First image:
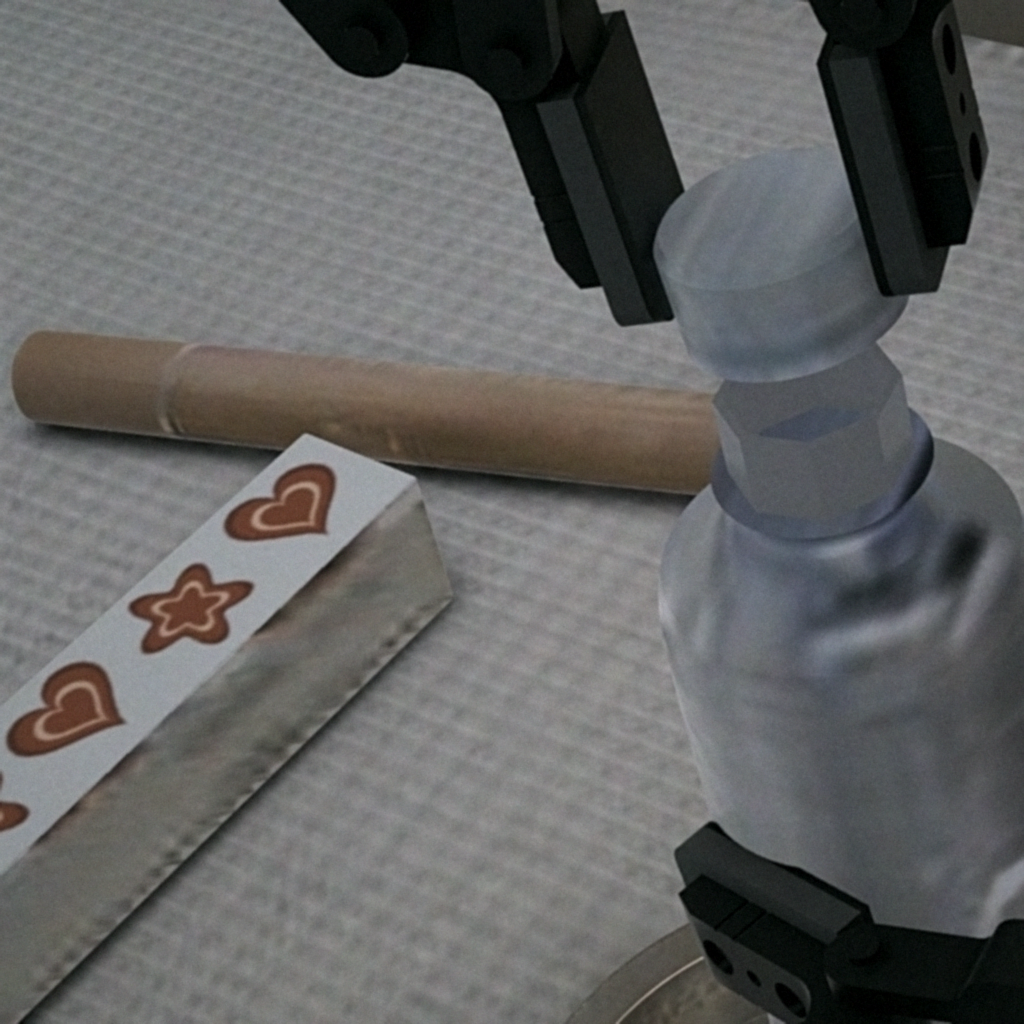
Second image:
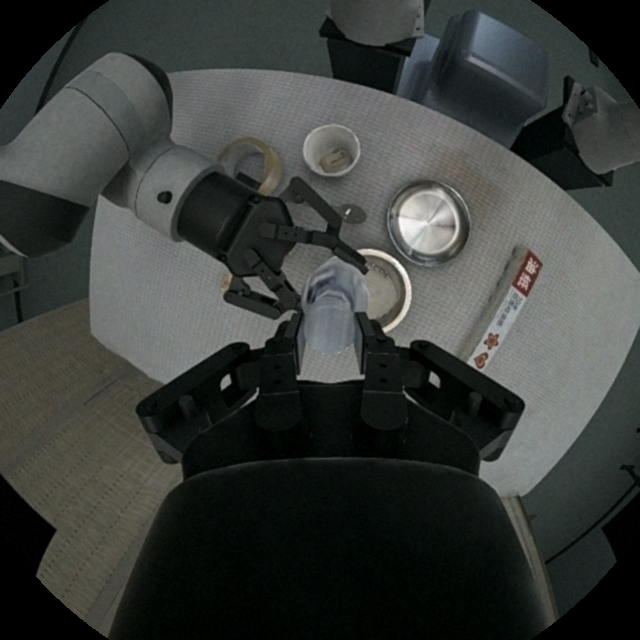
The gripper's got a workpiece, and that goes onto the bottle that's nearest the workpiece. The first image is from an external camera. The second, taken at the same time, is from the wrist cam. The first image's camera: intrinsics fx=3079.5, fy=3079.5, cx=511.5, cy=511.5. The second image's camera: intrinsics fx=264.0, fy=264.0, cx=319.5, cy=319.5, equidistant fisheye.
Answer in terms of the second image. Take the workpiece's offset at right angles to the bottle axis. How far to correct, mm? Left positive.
0.8 mm

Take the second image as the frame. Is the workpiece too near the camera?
No

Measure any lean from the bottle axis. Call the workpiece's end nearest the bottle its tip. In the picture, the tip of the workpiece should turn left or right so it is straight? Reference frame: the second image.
right

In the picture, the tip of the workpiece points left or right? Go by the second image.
left

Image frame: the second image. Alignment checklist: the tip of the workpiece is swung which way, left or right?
left
